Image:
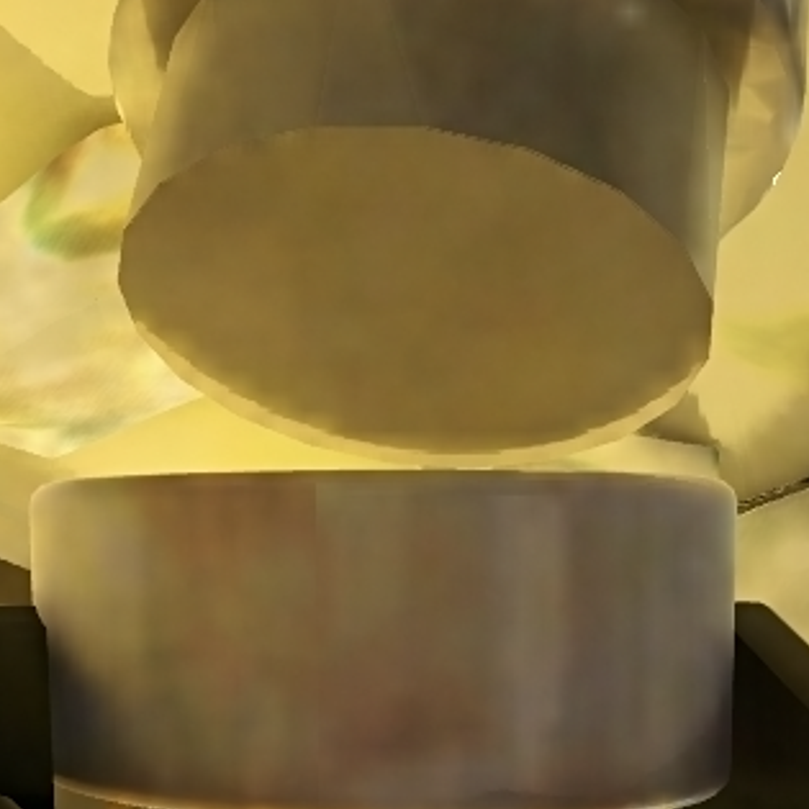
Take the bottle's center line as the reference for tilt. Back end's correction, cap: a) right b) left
b
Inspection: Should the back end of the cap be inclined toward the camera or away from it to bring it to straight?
The back end should be inclined 27° toward the camera.
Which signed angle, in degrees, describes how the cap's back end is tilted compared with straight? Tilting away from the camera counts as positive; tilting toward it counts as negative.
+27°
